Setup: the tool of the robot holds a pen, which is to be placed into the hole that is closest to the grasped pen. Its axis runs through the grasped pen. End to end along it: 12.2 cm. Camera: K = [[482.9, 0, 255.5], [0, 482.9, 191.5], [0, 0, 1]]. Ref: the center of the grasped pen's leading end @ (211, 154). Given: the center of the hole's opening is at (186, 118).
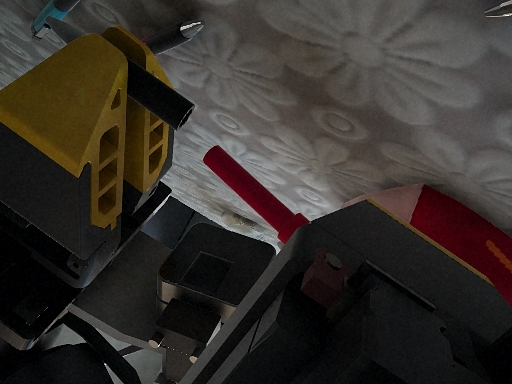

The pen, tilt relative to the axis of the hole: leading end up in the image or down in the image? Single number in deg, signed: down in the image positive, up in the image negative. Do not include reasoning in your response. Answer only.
-6

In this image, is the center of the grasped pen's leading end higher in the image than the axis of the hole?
no

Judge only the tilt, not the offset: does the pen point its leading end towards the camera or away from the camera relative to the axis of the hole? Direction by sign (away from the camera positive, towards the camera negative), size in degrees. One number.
19

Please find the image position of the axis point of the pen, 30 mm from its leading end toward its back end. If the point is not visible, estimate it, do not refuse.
(277, 214)

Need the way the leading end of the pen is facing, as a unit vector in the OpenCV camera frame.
[-0.71, -0.65, 0.28]

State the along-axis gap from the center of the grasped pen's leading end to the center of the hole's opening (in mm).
13.9 mm

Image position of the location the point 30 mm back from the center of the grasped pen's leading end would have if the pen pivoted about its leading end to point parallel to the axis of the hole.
(285, 207)

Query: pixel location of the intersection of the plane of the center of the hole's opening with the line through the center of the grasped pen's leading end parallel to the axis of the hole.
(176, 129)

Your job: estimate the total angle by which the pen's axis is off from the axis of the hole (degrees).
20°
